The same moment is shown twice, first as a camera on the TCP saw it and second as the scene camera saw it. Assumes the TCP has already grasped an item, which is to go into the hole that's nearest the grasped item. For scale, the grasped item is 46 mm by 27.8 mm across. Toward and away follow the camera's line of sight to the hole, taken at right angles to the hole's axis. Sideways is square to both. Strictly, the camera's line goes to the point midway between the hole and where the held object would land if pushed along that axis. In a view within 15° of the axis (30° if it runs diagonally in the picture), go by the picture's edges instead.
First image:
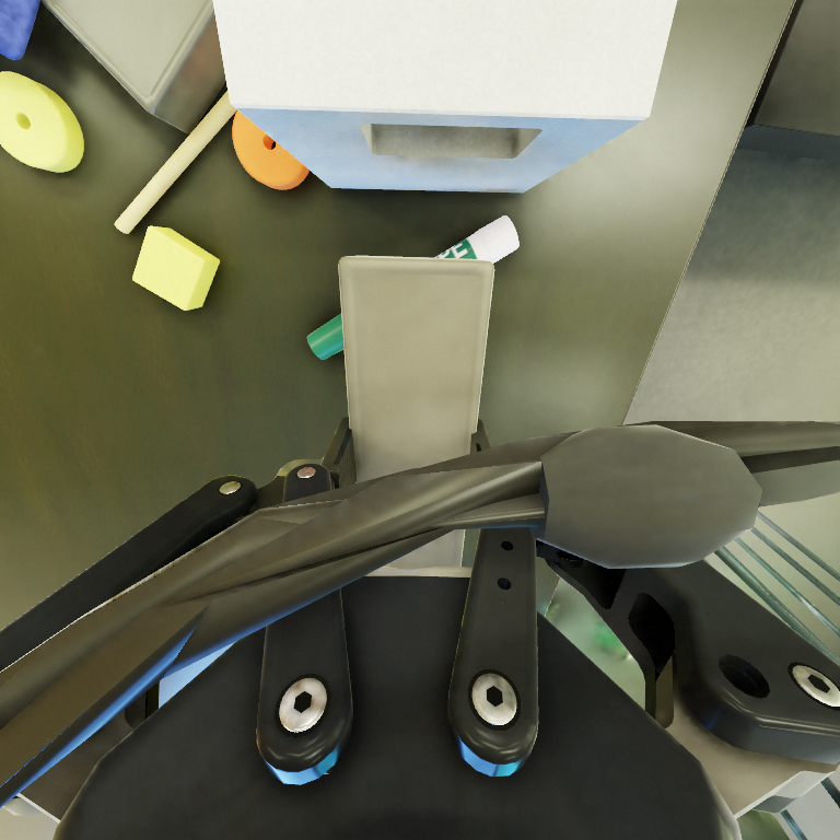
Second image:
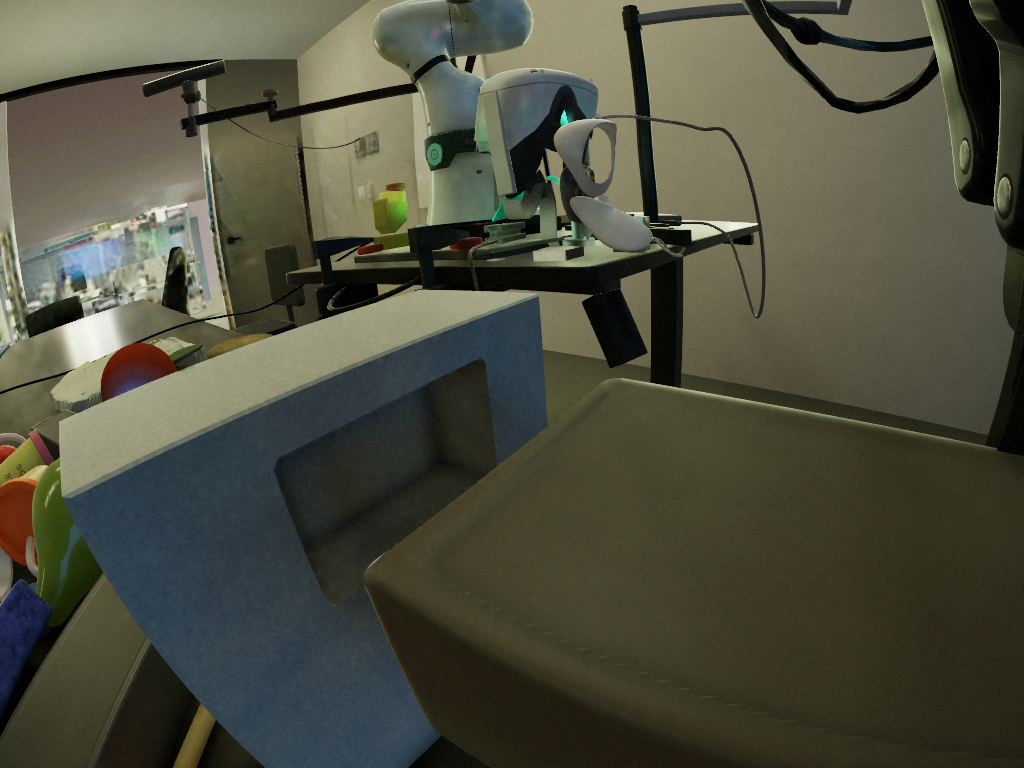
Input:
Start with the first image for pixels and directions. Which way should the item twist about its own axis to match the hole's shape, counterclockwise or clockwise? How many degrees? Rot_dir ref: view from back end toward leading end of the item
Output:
1.2° clockwise

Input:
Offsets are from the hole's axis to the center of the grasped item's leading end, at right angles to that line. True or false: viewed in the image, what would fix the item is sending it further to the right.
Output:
True

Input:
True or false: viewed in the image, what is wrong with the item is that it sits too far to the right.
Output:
False

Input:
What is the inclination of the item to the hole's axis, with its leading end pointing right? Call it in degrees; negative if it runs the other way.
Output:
0.5

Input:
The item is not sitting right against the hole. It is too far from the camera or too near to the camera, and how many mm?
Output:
Too near to the camera, by 5.4 mm.

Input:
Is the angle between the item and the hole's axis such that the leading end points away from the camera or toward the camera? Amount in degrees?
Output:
0.7° toward

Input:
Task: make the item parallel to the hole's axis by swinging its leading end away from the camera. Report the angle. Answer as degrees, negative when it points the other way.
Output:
0.7

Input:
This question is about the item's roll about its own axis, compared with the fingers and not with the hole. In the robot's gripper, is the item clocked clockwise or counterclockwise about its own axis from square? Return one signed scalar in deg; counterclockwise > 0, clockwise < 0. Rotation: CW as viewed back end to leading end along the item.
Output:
0.9
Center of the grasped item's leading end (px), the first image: (417, 257)
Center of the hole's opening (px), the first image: (447, 143)
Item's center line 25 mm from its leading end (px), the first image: (415, 335)
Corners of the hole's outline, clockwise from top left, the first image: (359, 123), (544, 128), (514, 158), (372, 154)
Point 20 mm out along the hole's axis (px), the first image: (444, 220)
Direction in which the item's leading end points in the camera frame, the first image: [0.03, -0.90, -0.44]
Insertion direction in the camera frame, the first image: [0.02, -0.90, -0.43]
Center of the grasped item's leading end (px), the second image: (523, 538)
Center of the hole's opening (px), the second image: (410, 475)
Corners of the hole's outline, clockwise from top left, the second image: (270, 461), (484, 355), (499, 481), (331, 610)
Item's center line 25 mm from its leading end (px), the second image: (718, 607)
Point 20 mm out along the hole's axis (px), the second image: (498, 509)
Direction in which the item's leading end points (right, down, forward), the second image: [-0.80, -0.16, 0.57]
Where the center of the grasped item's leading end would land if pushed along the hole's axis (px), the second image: (368, 473)
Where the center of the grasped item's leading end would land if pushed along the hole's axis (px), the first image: (419, 137)

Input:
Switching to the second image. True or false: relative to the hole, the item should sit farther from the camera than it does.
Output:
True

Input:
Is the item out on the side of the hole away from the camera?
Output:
No
